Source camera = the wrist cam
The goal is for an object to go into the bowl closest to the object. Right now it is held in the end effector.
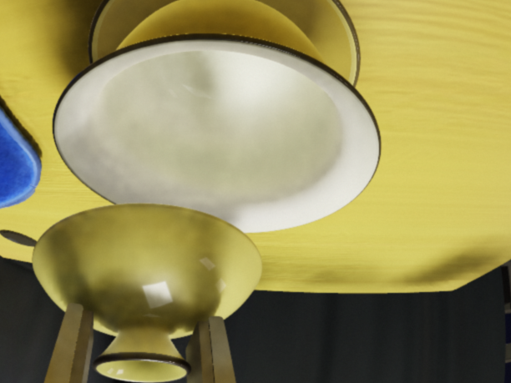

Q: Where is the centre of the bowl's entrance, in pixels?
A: (213, 171)
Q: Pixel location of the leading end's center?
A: (146, 278)
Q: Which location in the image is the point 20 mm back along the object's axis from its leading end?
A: (143, 335)
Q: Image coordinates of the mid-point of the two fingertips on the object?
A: (142, 332)
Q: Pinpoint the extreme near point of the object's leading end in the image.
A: (143, 201)
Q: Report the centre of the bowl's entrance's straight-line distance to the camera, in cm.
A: 9.5 cm
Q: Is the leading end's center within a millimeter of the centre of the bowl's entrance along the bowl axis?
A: no
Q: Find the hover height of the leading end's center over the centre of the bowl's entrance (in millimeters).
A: 26 mm
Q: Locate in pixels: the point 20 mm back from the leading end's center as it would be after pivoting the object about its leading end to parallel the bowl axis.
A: (134, 337)
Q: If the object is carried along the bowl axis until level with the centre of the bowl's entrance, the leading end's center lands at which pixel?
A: (159, 208)
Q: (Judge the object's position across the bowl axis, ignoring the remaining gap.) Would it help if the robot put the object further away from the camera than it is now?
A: No
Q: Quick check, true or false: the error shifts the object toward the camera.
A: False
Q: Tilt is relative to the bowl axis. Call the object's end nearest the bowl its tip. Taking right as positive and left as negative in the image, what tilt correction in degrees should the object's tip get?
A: 8°
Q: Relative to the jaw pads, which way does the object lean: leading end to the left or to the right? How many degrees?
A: left, 1 degree
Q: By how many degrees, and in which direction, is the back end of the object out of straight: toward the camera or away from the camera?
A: 18°, toward the camera
